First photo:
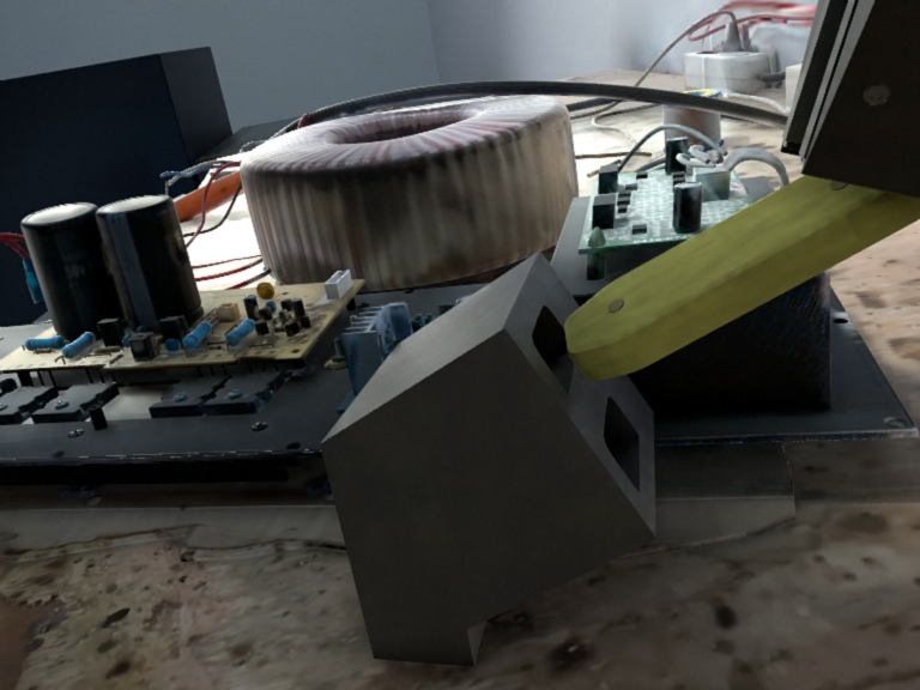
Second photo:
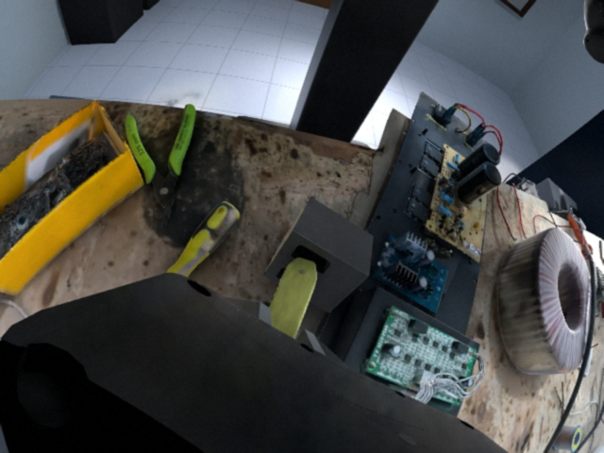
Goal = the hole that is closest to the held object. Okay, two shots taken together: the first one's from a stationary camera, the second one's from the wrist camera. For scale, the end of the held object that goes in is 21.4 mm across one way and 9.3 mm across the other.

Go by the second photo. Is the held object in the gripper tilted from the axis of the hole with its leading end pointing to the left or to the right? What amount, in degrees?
1 degree right

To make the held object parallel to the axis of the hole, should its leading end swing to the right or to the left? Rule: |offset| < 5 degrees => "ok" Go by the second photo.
ok

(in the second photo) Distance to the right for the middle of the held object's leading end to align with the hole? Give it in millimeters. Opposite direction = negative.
2.5

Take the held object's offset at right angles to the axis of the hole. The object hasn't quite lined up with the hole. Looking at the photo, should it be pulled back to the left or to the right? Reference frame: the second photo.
It should be pulled back to the right.

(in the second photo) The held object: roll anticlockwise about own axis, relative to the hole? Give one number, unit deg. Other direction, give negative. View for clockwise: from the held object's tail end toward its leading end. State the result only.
19

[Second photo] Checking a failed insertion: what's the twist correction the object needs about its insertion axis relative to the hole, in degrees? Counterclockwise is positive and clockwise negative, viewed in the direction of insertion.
-19°

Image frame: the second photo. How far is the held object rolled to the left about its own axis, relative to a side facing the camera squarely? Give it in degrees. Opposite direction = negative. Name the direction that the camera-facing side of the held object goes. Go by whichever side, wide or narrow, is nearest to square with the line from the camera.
8

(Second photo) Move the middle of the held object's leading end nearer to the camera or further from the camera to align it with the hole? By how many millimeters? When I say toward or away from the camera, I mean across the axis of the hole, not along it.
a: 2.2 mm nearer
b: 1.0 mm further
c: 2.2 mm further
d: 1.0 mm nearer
a

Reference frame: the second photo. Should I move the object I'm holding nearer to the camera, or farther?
I should move it nearer.

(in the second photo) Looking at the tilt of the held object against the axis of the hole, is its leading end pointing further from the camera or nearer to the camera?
nearer
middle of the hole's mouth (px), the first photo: (555, 344)
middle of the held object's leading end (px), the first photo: (572, 351)
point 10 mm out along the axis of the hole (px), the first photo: (594, 320)
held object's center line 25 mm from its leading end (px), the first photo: (679, 294)
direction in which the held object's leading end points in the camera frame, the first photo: [-0.81, 0.46, 0.35]
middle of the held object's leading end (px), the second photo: (305, 262)
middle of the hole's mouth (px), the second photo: (311, 259)
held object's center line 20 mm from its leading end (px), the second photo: (297, 284)
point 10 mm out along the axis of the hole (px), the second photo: (307, 269)
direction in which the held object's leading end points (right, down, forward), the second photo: [0.29, -0.57, 0.77]
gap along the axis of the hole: 2.9 mm
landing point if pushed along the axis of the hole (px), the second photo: (306, 260)
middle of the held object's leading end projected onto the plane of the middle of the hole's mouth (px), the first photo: (561, 357)

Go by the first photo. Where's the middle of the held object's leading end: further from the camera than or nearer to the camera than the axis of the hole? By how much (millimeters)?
1.2 mm nearer

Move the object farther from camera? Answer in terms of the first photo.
Yes

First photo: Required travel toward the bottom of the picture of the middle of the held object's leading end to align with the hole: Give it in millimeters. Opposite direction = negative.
-3.1

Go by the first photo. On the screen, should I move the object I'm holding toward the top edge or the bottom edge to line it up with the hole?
top
